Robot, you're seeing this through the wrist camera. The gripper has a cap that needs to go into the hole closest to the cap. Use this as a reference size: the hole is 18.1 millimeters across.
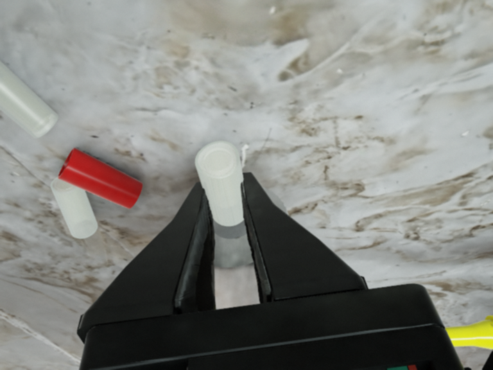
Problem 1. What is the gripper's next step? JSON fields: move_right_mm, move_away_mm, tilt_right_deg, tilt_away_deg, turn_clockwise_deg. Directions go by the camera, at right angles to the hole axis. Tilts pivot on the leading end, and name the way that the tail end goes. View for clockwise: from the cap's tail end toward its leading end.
{"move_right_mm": 0.3, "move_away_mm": 0.1, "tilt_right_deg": 0, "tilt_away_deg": 16, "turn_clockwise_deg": 0}
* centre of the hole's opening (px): (233, 221)
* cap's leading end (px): (229, 209)
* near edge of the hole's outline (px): (236, 238)
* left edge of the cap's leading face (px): (211, 213)
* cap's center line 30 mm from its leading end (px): (220, 169)
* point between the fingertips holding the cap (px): (226, 191)
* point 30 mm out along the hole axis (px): (220, 167)
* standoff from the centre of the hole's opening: 8 mm
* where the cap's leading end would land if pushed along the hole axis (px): (232, 221)
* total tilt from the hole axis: 16°
